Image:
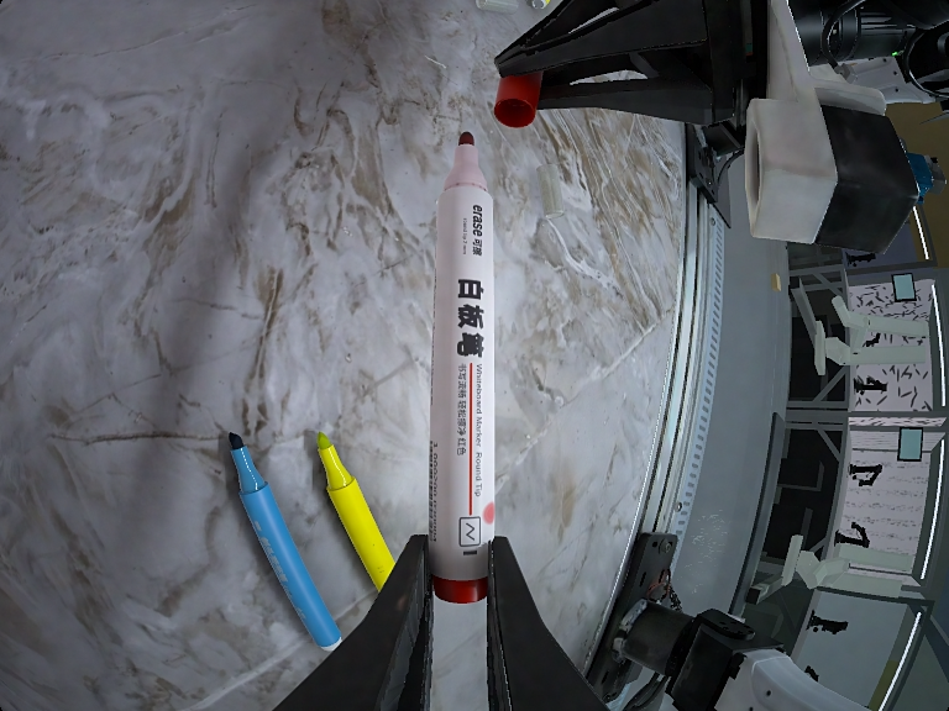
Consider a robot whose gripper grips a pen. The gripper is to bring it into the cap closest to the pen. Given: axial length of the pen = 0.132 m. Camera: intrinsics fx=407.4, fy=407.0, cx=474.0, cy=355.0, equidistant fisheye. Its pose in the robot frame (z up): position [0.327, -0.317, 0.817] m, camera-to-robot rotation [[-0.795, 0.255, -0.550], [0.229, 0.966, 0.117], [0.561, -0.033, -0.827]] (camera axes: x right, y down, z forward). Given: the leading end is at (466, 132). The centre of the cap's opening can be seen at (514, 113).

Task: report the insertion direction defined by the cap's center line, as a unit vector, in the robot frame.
[-0.53, -0.84, -0.11]
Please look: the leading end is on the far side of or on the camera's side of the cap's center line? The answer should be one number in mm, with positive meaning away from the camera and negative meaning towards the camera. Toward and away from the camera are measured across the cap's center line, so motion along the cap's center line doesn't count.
-9.1
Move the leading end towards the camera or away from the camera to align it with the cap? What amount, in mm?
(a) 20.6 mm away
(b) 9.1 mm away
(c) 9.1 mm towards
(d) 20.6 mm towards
b
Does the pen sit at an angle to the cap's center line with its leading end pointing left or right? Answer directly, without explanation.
left
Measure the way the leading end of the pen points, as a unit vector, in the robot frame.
[-0.36, -0.93, -0.12]
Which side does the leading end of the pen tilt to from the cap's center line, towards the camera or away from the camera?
towards
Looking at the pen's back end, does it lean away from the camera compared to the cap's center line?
yes
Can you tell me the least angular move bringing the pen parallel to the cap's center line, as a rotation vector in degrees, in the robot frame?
[0, 1, -11]
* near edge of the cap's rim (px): (518, 99)
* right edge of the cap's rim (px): (532, 117)
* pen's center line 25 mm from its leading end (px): (465, 196)
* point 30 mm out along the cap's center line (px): (504, 168)
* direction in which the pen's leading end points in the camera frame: [0.01, -0.98, 0.18]
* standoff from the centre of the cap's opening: 26.2 mm
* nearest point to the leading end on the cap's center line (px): (506, 160)
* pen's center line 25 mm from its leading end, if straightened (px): (451, 190)
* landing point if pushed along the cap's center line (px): (479, 86)
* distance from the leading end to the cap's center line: 17.0 mm
